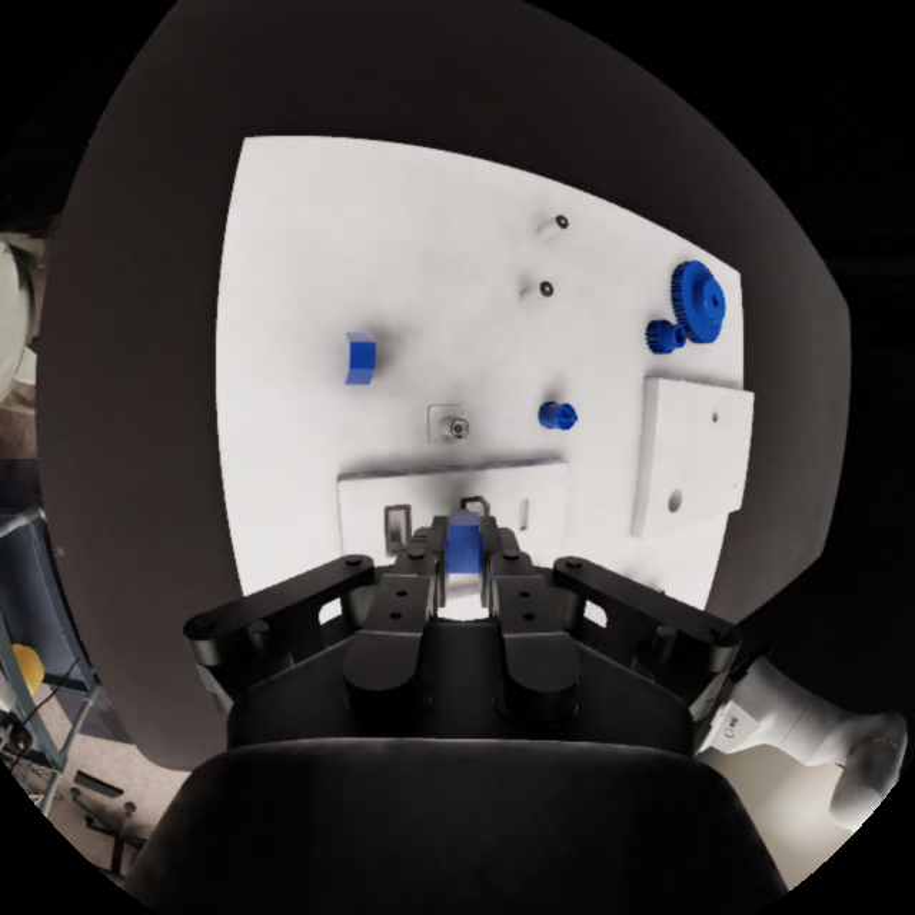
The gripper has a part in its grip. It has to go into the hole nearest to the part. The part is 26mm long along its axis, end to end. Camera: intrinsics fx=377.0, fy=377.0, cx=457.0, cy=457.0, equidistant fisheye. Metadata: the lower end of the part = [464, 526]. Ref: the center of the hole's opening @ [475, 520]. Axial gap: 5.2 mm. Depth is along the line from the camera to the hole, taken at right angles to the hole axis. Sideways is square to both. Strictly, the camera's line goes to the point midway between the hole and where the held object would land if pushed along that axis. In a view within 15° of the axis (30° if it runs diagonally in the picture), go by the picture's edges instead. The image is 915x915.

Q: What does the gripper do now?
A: Tilt the part's back end 15.4 deg toward the top of the picture and 17.5 deg further from the camera, pivoting on its leading end. Move the part 5.1 mm toward the top of the picture and 5.8 mm further from the camera. Then push it straight in.
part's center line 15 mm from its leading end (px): [464, 539]
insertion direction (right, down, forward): [-0.37, -0.18, 0.91]
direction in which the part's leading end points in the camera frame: [0.03, -0.18, 0.98]
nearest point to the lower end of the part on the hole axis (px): [480, 524]
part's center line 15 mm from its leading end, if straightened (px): [478, 538]
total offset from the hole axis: 7.7 mm
